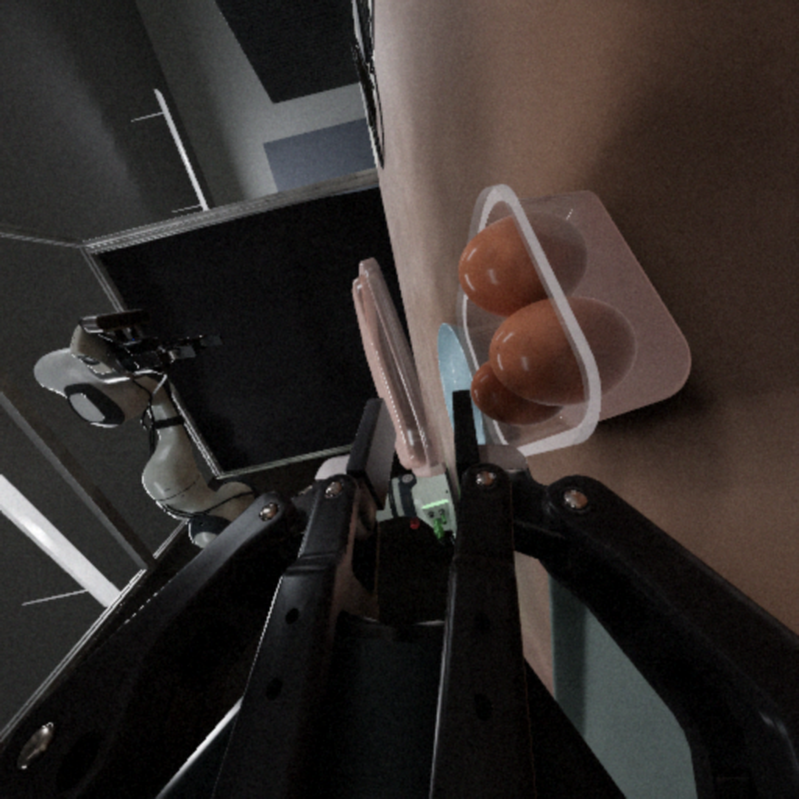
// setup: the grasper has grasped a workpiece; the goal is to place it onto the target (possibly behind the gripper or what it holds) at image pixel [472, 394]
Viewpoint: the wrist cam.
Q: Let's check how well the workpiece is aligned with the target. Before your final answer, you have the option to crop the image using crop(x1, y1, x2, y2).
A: crop(230, 150, 570, 490)
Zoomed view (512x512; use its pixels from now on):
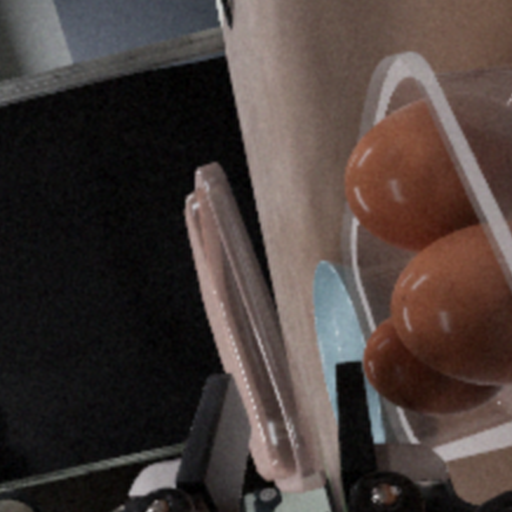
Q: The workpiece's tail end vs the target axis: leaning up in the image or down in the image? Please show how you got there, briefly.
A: Leading end at x=258, y=350
10 mm back along its center line: x=232, y=357
If it were straight, that would be at x=232, y=356
The difference has a component of 2.0 px down in the image
At about 2.71 px/mm, that's 2.0 / 2.71 = 0.7 mm
Its tail end leans asin(0.7 / 10) = 4° that way, so its leading end points up in the image
Final answer: down
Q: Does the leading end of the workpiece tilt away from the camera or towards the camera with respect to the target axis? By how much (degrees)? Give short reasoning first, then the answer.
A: If it were straight, the workpiece would be seen about 90° from end-on
It's seen about 82° from end-on
Its tail end leans 90 - 82 = 8° towards the camera, so its leading end points away from the camera
Final answer: away, 8 degrees
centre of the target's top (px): x=366, y=368
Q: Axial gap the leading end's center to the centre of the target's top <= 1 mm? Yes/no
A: no
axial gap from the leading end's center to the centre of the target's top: 35.2 mm
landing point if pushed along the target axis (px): x=351, y=329
